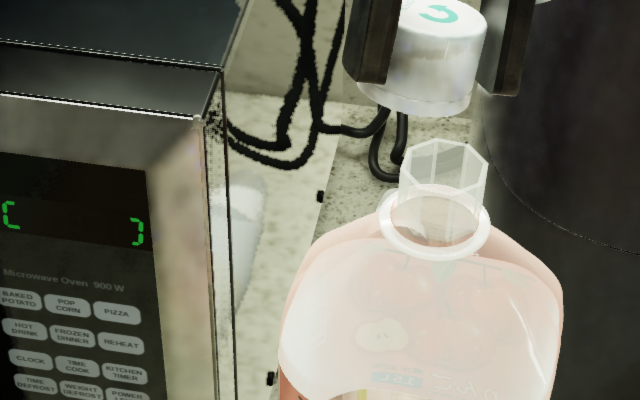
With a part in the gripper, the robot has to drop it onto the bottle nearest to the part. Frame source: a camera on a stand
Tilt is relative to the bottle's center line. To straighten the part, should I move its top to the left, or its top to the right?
Top to the left
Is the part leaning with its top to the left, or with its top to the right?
Top to the right
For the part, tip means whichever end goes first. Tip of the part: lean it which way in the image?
Right
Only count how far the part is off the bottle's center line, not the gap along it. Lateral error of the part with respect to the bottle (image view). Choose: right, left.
Left
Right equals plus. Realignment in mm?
11 mm
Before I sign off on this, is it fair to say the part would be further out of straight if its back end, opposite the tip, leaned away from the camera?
Yes
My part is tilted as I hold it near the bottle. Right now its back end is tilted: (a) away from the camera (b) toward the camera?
a
